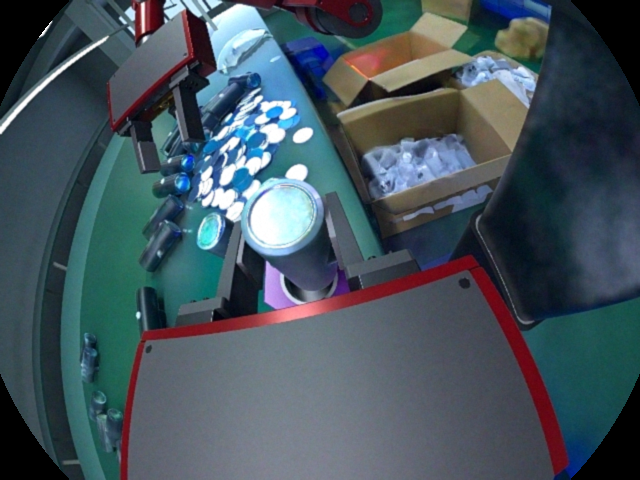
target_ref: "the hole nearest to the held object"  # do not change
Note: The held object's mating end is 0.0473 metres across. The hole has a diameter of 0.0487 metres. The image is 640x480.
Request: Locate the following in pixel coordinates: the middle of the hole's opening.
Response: x=308, y=277
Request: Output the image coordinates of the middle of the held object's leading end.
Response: x=312, y=267
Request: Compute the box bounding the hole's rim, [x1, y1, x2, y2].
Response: [283, 252, 333, 302]
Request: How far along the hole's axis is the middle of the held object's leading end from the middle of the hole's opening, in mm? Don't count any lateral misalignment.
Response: Hard to tell when looking along the axis: probably 0 to 8 mm. A side view would settle it.
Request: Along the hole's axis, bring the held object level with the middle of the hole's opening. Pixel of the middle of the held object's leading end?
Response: x=313, y=267
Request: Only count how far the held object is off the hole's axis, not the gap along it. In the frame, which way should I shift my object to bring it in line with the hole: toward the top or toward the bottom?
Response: bottom
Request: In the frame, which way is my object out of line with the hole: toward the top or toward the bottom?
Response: top
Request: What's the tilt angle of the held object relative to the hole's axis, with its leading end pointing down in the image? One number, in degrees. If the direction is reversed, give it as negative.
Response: 6
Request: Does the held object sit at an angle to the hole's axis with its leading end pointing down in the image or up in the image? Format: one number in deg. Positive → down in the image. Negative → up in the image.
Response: 6
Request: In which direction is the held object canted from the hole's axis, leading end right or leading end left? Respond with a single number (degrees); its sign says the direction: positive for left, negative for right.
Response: -4
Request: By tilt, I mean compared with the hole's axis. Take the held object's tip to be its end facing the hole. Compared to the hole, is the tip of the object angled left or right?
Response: Right.
